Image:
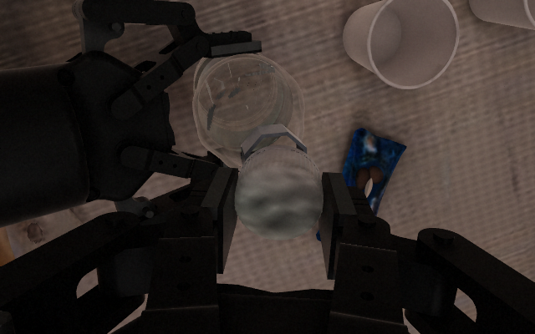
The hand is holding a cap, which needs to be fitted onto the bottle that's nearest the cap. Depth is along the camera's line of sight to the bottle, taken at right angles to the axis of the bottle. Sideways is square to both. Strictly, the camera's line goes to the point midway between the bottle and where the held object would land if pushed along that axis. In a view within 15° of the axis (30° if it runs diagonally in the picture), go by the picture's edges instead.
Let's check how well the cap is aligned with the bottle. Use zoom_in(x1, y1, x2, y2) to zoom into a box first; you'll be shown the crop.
zoom_in(190, 100, 350, 260)
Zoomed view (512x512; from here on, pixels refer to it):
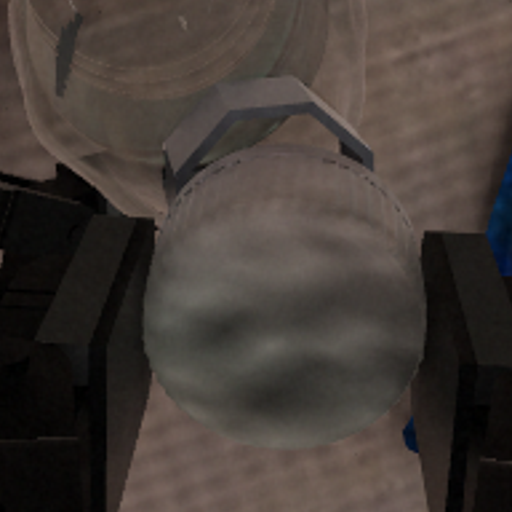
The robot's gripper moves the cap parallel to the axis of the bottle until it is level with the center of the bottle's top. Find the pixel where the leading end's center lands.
(279, 249)
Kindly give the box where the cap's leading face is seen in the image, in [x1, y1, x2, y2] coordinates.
[156, 142, 417, 375]
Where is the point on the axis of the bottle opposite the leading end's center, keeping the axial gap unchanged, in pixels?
(284, 215)
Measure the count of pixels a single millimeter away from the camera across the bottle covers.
7.7
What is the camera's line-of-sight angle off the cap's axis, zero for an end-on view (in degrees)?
28
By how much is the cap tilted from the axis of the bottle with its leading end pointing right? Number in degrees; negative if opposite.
13
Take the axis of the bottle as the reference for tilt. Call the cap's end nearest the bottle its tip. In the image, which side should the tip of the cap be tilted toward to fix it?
Left
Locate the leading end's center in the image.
(286, 264)
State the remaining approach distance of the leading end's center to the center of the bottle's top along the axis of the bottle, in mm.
5 mm
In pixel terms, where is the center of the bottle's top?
(277, 202)
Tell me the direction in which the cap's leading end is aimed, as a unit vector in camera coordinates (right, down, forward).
[0.05, -0.43, 0.90]
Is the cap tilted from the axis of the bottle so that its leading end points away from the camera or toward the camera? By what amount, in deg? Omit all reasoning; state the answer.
1 deg toward
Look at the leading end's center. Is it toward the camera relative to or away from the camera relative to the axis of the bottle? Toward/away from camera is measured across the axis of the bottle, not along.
away
